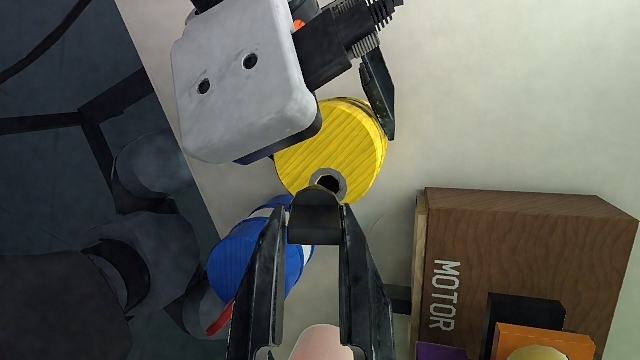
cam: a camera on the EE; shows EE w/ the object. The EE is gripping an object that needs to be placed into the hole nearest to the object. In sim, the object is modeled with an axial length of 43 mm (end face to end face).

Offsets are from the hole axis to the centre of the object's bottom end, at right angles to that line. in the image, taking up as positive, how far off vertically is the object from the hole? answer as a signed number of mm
+4.1 mm
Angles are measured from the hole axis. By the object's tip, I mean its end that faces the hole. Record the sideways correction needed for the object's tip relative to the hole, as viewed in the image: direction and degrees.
Right, 14°
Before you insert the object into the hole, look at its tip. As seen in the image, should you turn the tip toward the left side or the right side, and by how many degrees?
The right side, 14 degrees
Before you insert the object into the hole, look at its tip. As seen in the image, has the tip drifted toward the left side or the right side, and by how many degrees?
The left side, 14 degrees
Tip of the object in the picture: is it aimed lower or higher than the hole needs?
higher
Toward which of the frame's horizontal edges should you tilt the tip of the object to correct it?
Toward the bottom edge
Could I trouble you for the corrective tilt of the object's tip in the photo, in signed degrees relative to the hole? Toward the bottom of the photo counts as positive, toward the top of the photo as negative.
+3°
